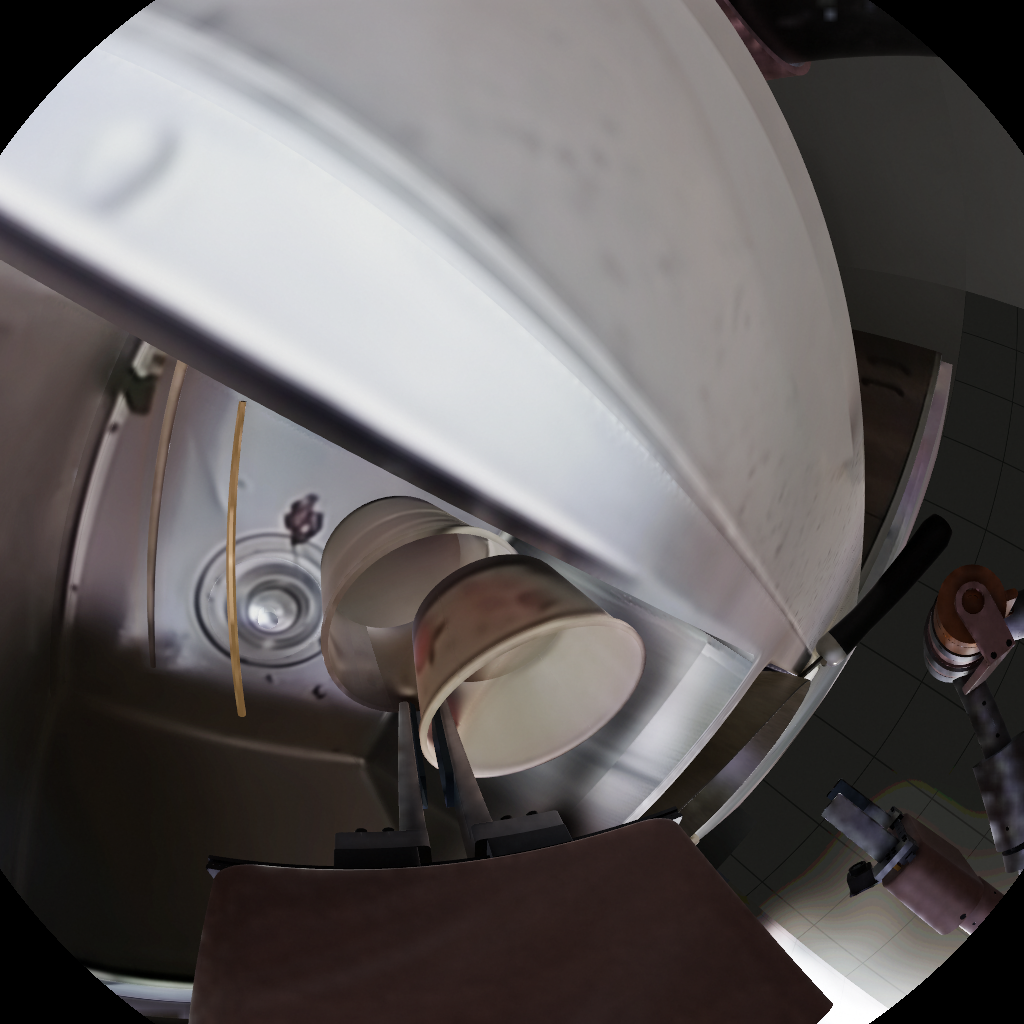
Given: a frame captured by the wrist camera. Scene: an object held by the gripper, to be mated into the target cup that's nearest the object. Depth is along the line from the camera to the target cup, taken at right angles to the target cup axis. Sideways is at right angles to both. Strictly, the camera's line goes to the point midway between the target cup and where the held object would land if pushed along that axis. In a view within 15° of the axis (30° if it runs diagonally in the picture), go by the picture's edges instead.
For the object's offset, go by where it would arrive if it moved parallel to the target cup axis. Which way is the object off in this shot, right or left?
It's off to the right.

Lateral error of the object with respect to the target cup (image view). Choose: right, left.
Right
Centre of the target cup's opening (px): (436, 632)
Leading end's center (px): (492, 622)
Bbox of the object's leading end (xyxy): [412, 553, 564, 676]
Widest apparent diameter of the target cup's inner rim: 215 px
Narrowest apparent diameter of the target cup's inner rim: 157 px
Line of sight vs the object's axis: 48 degrees
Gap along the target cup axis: 13 mm
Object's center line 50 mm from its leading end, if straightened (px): (542, 679)
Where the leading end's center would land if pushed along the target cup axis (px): (481, 610)
